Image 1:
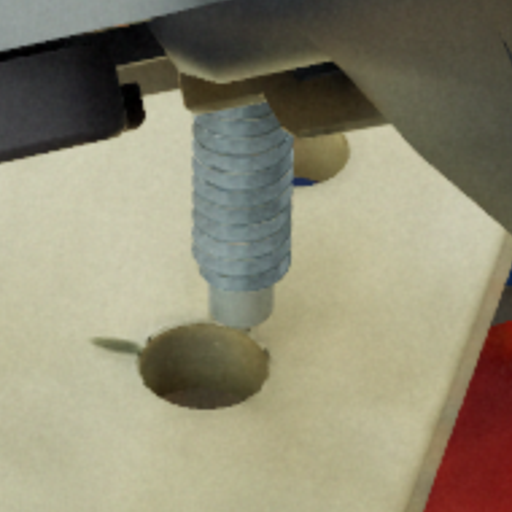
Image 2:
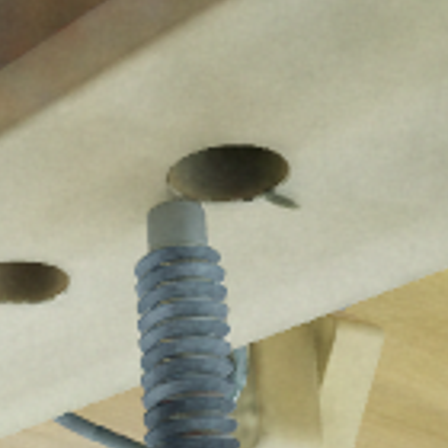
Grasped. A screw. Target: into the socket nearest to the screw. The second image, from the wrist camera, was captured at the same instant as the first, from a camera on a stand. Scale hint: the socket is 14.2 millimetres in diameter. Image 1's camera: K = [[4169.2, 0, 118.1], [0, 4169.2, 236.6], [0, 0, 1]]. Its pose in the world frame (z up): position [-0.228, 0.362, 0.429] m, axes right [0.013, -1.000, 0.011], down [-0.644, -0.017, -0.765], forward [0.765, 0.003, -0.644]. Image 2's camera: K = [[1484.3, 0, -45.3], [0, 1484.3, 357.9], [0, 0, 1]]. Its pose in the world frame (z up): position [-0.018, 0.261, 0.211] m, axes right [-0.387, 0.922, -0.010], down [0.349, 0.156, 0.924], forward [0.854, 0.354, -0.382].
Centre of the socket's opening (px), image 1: [203, 364]
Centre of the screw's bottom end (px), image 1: [240, 309]
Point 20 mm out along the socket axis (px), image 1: [208, 226]
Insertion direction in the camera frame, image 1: [-0.01, 0.76, 0.64]
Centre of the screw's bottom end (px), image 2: [175, 211]
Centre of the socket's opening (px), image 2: [228, 175]
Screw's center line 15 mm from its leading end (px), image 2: [183, 322]
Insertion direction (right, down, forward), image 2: [0.01, -0.92, 0.38]
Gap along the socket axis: 0.29 cm
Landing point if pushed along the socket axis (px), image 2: [174, 190]
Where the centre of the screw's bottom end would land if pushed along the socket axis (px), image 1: [240, 329]

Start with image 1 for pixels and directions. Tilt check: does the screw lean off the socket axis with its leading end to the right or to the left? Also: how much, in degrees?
Right, 1 degree

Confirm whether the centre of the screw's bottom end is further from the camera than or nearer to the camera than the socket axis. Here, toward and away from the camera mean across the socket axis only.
Further

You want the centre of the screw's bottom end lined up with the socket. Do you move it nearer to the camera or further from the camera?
Nearer

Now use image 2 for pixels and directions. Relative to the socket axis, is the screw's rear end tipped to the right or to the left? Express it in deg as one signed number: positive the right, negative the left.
1
